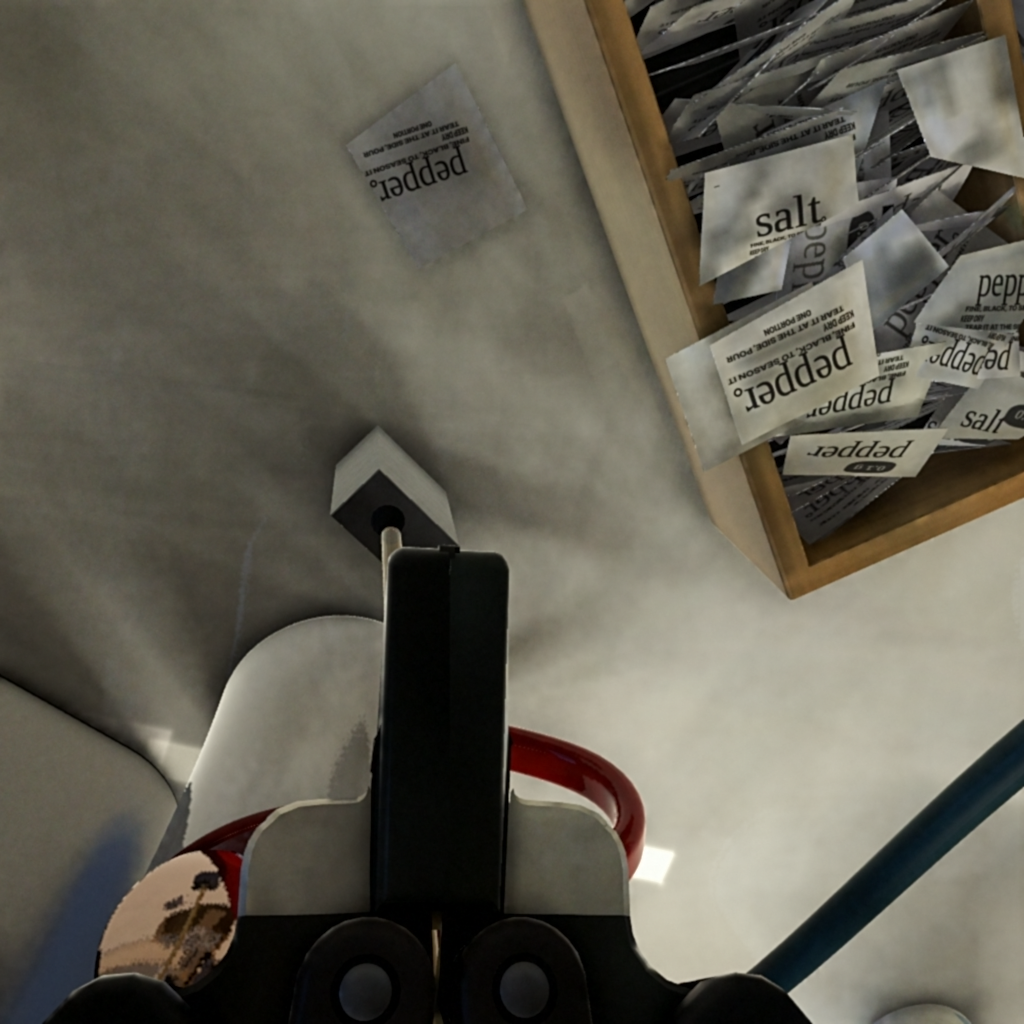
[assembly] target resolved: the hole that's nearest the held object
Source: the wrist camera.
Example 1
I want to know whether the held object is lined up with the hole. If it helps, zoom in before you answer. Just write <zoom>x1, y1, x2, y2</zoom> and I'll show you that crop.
<zoom>330, 460, 430, 560</zoom>
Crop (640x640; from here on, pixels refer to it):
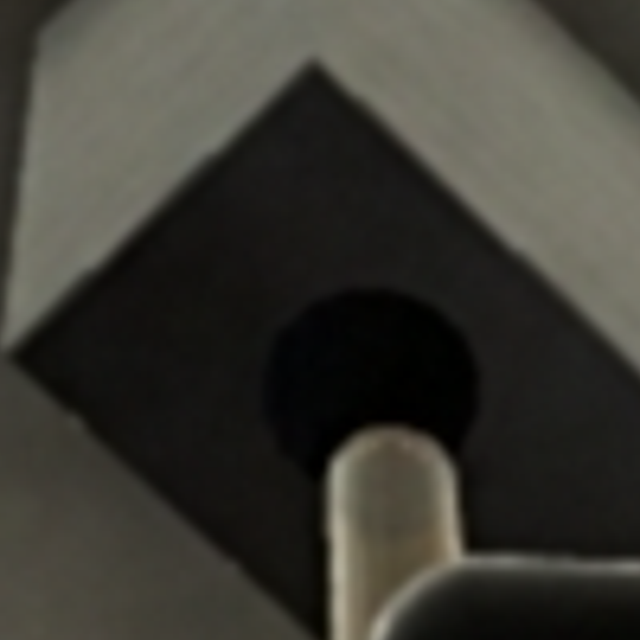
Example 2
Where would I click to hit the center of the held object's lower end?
(390, 477)
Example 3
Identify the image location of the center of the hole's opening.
(370, 391)
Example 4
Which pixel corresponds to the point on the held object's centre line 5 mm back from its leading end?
(393, 523)
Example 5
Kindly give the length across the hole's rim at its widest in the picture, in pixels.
221 px
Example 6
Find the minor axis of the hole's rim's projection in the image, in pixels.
203 px
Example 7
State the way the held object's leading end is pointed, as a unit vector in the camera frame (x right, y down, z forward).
[-0.14, -0.33, 0.94]
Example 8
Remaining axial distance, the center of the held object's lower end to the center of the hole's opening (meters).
0.0051 m
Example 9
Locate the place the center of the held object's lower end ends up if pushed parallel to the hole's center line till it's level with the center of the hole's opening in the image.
(388, 434)
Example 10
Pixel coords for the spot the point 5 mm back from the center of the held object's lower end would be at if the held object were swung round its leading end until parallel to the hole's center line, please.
(393, 521)
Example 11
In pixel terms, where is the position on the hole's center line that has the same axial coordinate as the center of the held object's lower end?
(373, 433)
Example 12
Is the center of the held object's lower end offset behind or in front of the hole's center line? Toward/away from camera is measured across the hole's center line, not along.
Behind
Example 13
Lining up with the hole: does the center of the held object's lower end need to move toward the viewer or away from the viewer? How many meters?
Toward, 0.0019 m
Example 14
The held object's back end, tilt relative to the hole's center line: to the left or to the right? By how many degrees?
0°
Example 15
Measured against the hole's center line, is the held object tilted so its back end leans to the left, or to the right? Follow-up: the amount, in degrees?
0°
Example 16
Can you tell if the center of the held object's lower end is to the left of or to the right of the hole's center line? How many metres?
Right, 0.0006 m
